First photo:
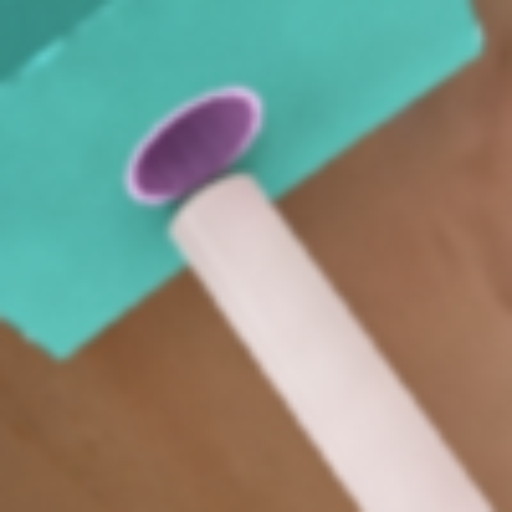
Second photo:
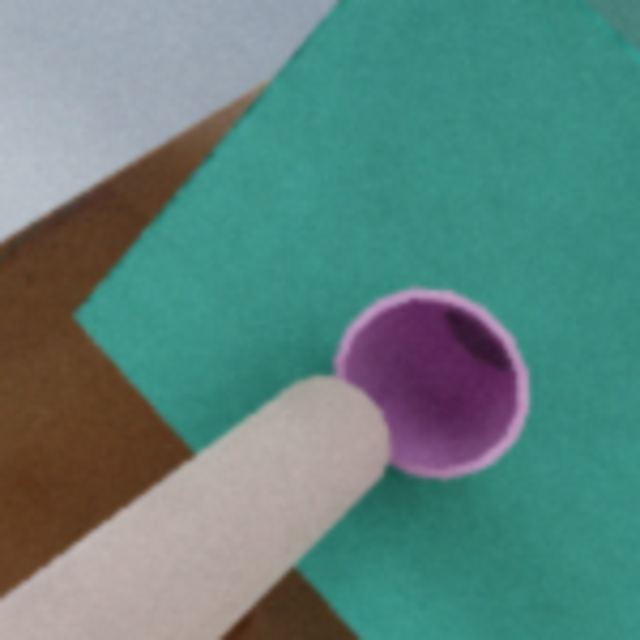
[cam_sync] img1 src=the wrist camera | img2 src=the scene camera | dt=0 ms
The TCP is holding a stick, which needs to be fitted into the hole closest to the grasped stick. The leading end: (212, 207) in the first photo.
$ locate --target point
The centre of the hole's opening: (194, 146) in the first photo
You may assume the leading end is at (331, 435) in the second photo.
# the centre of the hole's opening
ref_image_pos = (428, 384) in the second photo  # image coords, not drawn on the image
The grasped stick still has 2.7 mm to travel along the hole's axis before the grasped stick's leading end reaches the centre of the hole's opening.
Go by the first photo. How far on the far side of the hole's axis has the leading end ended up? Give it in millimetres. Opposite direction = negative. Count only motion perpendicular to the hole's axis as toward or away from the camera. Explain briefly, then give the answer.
The first photo: leading end at (212, 207), hole at (194, 146)
The second photo: leading end at (331, 435), hole at (428, 384)
Let g be the gap along the axis, d the offset away from the first photo's camera, and s the offset to the right in the first photo
s ≈ -2.3 mm
In the first photo it looks 6.5 mm out along the axis: 0.89 g + 0.46 d = 6.5
In the second photo it looks 8.9 mm out along the axis: 0.45 g + 0.89 d + 0.03 s = 8.9
Solving: g = 2.8 mm, d = 8.6 mm
Answer: 8.6
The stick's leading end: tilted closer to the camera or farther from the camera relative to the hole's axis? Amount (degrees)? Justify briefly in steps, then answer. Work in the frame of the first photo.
Leading end at (212, 207)
30 mm back along its center line: (365, 420)
If it were straight, that would be at (368, 420)
The difference has a component of 1.6 px closer to the camera
At about 2.89 px/mm, that's 1.6 / 2.89 = 0.6 mm
Its back end leans asin(0.6 / 30) = 1° that way, so its leading end points farther from the camera
Answer: farther, 1°
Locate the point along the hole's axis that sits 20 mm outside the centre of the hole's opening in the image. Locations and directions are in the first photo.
(299, 288)
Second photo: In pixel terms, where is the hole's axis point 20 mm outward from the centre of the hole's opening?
(337, 473)
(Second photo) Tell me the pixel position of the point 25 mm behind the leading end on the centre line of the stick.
(195, 555)
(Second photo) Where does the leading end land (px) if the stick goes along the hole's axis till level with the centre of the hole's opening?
(343, 424)
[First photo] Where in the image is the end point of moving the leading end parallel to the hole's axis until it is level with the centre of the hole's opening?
(198, 189)
